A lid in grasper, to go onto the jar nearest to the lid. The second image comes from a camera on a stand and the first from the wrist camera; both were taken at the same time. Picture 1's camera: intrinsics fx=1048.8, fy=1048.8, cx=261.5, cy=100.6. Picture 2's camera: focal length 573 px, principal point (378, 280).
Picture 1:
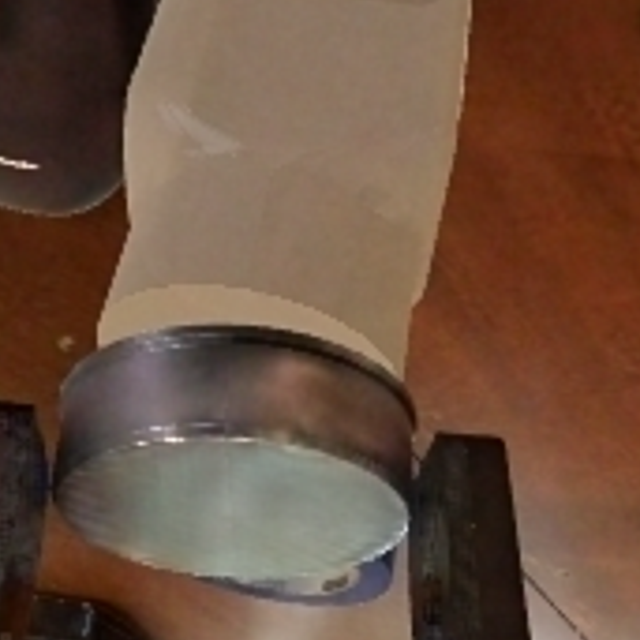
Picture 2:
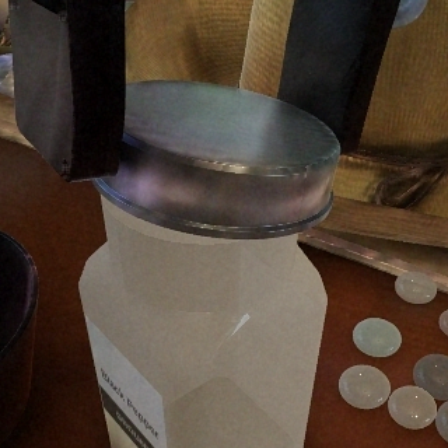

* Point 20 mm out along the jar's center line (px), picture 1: (208, 538)
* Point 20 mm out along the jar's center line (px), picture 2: (201, 87)
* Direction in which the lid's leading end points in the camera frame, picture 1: [0.05, -0.73, 0.68]
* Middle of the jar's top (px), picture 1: (246, 372)
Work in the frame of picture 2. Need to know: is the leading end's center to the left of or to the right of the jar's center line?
Right
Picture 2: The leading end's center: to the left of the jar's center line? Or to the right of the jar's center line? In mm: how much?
Right, 2 mm
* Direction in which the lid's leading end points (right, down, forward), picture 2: [-0.24, 0.83, 0.51]
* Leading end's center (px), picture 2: (218, 180)
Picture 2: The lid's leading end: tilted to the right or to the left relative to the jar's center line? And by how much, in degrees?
Left, 6.4°
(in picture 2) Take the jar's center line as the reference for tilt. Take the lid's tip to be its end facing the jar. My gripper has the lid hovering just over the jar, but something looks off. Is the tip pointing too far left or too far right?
Too far left.
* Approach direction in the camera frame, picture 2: [-0.15, 0.76, 0.63]
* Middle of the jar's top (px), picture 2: (205, 186)
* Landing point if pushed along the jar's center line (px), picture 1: (244, 389)
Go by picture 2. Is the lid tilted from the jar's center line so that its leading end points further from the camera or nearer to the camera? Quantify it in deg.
Nearer, 6.0°
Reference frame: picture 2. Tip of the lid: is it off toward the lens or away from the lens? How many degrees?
Toward the lens, 6.0°
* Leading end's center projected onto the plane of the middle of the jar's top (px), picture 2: (218, 197)
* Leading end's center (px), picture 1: (237, 417)
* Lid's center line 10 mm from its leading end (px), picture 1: (232, 498)
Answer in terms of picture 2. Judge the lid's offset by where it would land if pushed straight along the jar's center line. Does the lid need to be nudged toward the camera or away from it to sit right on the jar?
Away from it
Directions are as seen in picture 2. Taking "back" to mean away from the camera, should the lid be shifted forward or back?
back
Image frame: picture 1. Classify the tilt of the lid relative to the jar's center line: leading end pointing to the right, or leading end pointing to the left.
Left
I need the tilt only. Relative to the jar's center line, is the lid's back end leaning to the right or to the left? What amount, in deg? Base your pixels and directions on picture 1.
Right, 8.5°
